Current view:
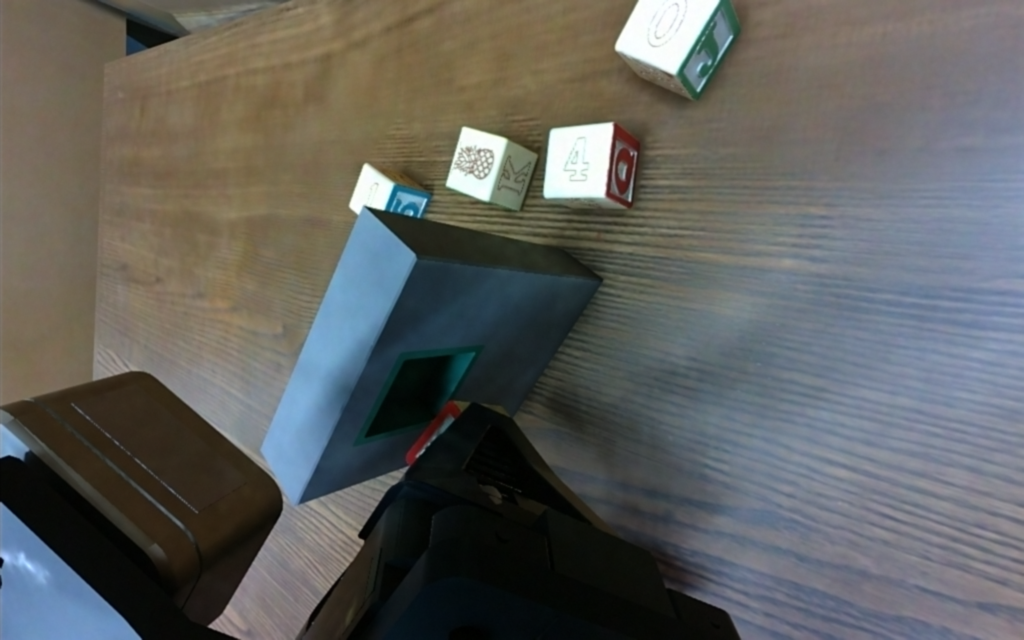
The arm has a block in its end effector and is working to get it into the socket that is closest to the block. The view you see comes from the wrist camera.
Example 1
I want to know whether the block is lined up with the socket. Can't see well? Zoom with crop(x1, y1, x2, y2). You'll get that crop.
crop(280, 270, 520, 510)
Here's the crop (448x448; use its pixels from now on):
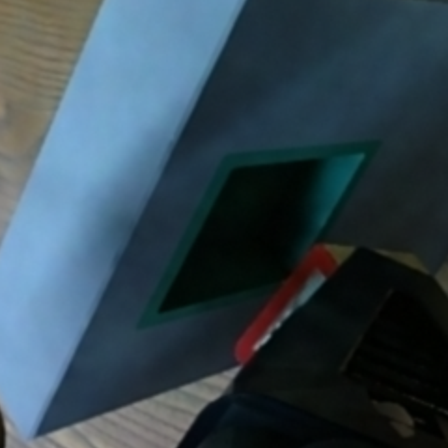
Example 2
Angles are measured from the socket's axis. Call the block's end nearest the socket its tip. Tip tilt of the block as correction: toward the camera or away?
As correction, the tip should be tilted 6° toward the camera.
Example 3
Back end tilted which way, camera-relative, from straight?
Toward the camera.
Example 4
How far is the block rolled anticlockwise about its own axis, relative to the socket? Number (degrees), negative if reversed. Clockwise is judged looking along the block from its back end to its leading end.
-10
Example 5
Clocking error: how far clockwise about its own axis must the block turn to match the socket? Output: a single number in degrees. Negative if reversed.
-10
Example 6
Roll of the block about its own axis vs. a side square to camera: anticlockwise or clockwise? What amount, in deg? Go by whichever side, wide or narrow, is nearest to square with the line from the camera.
31 deg anticlockwise
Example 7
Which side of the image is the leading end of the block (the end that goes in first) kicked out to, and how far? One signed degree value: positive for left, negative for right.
-6°
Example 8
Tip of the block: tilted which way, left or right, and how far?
6° to the right
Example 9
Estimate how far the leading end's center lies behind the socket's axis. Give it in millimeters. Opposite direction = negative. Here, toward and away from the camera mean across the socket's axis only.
16.5
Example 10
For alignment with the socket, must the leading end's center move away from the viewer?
No
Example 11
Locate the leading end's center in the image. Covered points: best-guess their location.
[325, 296]
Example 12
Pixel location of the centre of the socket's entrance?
[266, 229]
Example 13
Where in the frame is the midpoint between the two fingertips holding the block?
[355, 319]
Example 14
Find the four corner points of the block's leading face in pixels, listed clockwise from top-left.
[316, 238], [411, 250], [333, 346], [230, 348]
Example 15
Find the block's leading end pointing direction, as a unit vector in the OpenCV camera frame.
[-0.57, -0.61, 0.56]
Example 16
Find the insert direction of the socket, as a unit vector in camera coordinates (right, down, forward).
[-0.66, -0.60, 0.45]
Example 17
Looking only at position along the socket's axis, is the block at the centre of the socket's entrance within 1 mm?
No
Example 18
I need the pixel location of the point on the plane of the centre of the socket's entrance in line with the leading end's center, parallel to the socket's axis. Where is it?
[290, 256]
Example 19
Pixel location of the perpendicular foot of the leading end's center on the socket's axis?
[303, 272]
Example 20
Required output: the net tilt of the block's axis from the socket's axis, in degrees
8
